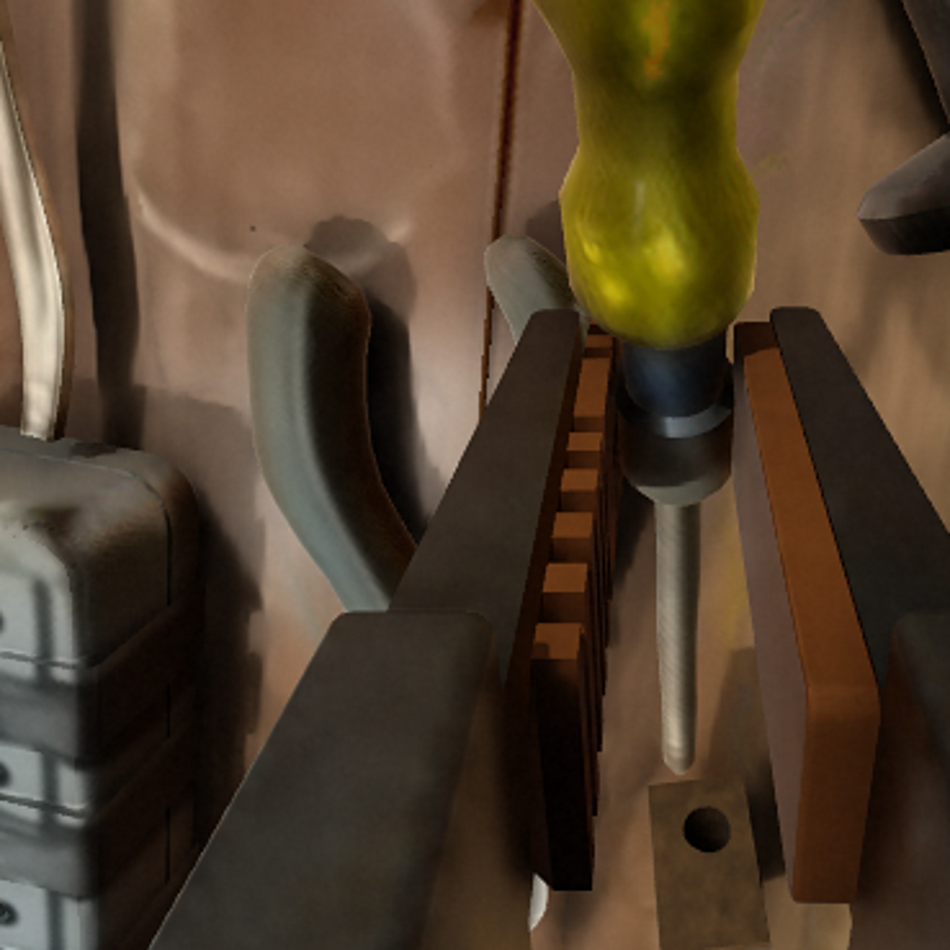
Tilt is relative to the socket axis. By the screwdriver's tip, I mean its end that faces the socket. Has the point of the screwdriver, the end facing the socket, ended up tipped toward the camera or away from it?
Away from it

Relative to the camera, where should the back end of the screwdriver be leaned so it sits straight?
Away from the camera

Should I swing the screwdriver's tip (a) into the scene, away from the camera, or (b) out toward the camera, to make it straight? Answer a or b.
b

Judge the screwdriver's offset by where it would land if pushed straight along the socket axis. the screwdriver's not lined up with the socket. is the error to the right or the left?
to the left

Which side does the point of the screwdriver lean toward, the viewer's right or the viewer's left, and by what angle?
The viewer's left, 2.8°

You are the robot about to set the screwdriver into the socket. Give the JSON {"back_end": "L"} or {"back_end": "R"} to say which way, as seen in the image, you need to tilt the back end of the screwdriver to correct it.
{"back_end": "L"}

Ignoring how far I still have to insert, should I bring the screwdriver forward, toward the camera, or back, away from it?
I should bring it forward.

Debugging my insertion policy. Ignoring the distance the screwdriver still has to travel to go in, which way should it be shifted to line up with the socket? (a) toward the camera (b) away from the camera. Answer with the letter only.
a
